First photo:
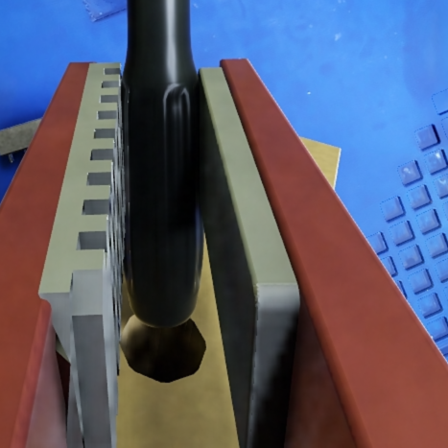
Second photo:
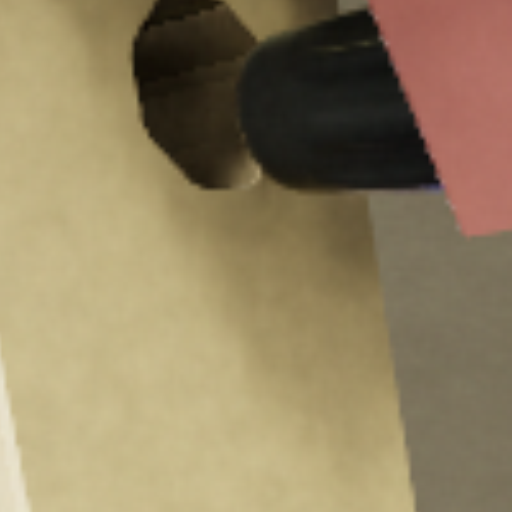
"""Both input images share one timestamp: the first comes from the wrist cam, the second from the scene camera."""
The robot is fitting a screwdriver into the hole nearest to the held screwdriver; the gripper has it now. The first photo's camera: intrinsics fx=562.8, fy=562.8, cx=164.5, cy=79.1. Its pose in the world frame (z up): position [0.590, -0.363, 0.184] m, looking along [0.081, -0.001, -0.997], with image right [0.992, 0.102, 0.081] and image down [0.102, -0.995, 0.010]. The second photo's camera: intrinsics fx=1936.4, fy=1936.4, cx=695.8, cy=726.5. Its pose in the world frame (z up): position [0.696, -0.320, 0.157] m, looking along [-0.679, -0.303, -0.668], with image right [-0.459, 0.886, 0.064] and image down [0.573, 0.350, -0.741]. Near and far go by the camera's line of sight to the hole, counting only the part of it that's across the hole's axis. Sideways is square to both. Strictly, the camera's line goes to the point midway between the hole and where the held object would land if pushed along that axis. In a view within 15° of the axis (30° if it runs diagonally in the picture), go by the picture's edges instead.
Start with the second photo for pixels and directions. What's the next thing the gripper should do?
Tilt the screwdriver's back end 6° toward the top of the picture and 9° nearer to the camera, pivoting on its leading end. Shift the screwdriver 2.4 mm toward the top of the picture and 0.7 mm nearer to the camera. Then guide it straight in.
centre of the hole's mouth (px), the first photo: (162, 342)
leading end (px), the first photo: (163, 311)
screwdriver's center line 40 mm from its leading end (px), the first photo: (159, 52)
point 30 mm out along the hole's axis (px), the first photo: (192, 175)
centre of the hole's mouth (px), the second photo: (209, 92)
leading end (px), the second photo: (266, 117)
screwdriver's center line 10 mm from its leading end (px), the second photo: (397, 100)
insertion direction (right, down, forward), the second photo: [-0.83, 0.00, 0.56]
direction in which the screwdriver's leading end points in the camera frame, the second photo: [-0.92, -0.02, 0.40]
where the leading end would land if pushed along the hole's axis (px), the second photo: (228, 127)
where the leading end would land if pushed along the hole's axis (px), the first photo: (160, 328)
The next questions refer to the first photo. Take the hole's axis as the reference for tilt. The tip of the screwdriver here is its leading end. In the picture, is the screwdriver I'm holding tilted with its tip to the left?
No
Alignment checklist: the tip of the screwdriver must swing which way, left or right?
left
